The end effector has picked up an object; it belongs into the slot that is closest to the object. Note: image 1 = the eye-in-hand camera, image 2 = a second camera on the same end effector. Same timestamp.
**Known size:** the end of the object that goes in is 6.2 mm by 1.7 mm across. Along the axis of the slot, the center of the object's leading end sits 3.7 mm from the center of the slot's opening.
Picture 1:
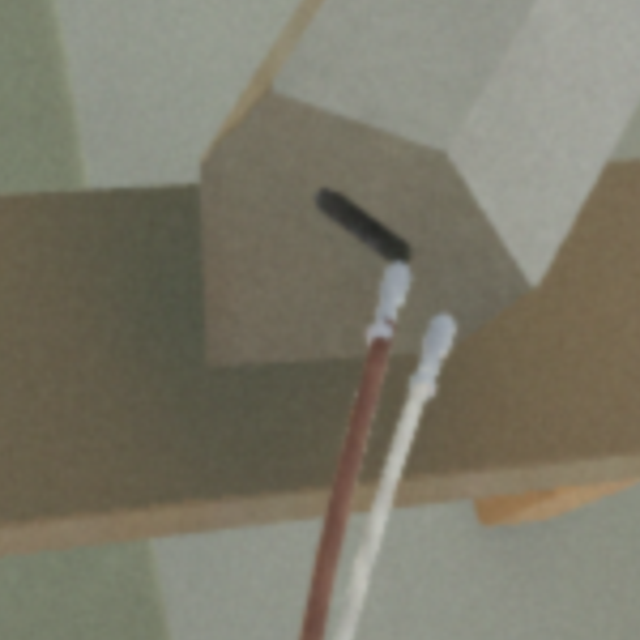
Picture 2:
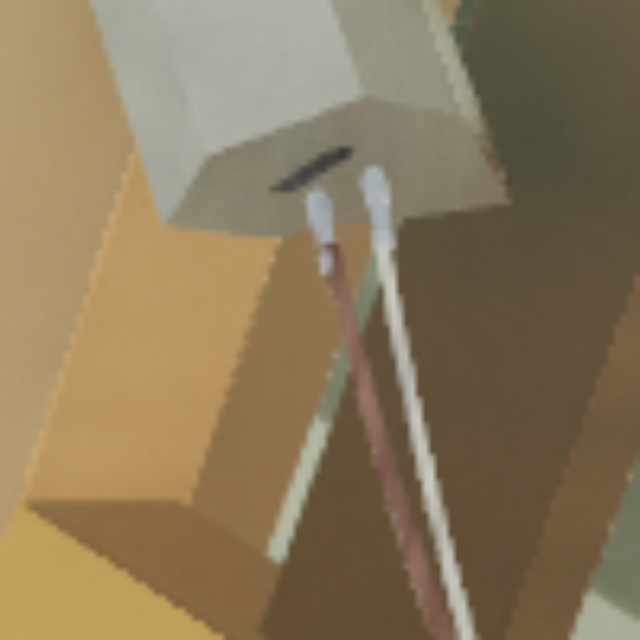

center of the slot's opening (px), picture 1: (363, 226)
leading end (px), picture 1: (422, 292)
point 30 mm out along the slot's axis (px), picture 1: (151, 583)
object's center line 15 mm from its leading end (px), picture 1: (380, 452)
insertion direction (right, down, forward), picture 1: [0.42, -0.79, 0.44]
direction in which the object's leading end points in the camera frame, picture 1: [0.17, -0.73, 0.66]
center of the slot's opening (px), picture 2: (311, 171)
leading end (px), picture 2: (343, 180)
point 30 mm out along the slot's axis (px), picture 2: (436, 533)
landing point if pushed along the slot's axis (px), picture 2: (327, 136)
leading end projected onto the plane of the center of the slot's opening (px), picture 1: (446, 250)
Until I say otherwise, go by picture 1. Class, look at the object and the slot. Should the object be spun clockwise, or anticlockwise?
anticlockwise
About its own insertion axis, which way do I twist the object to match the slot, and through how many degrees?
Counterclockwise, through 17.5 degrees.
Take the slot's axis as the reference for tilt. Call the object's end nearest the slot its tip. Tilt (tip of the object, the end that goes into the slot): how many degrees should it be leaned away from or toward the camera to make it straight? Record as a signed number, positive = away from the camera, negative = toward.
-16.9°
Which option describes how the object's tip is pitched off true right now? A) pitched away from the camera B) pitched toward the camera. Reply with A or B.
A
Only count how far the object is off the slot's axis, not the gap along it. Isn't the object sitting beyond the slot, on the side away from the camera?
No
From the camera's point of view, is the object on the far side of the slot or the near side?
The near side
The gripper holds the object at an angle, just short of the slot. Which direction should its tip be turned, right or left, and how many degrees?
Right, 9.6 degrees
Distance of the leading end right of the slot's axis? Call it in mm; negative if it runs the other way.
5.5
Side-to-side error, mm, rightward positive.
5.5 mm
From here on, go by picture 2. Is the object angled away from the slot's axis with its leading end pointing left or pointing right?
right
